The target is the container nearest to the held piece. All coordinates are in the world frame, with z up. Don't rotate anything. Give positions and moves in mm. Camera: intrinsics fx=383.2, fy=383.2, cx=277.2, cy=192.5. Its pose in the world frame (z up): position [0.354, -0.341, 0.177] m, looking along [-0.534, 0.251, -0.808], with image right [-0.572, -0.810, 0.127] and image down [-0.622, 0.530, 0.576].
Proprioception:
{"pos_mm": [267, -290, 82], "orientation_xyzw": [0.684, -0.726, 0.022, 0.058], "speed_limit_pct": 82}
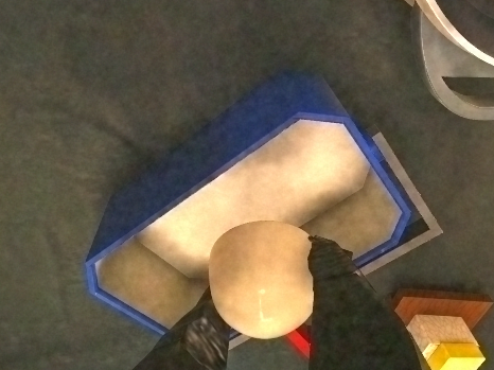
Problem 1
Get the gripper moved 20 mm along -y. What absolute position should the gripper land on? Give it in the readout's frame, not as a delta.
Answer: [267, -310, 82]

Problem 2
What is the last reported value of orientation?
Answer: [0.684, -0.726, 0.022, 0.058]

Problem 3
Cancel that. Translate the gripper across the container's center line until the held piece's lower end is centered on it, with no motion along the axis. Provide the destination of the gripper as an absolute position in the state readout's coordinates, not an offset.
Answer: [262, -280, 82]
